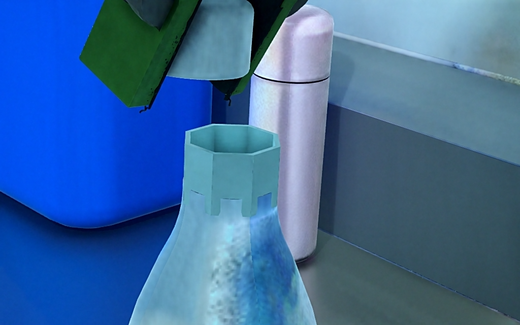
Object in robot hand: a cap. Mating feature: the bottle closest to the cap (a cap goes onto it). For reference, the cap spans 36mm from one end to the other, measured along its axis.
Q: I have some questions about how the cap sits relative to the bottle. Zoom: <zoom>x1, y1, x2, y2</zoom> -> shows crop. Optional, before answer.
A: <zoom>20, 0, 300, 280</zoom>
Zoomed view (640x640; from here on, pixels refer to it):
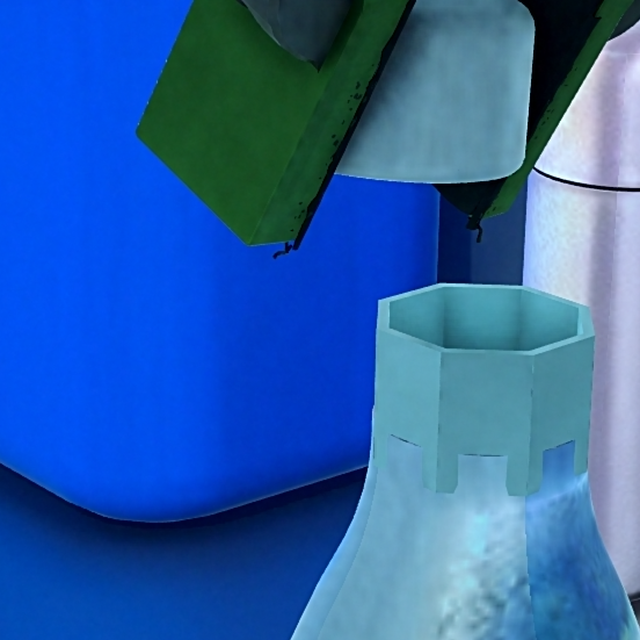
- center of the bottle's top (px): (485, 317)
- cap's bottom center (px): (385, 157)
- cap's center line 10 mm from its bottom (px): (392, 78)
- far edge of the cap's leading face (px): (388, 135)
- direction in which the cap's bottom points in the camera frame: [-0.10, 0.96, 0.26]
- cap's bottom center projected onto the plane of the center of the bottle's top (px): (381, 299)
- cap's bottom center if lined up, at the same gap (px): (492, 173)

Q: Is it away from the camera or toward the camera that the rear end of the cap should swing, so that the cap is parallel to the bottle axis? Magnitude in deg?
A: toward, 5 deg

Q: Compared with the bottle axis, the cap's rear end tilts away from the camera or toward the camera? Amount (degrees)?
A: away, 5 deg

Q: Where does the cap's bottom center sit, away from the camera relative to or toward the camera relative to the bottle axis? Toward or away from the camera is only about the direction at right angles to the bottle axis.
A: away

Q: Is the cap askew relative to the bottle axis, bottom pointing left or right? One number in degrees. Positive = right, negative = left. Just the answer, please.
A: -3

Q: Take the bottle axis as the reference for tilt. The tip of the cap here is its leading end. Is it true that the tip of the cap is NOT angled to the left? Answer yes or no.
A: no
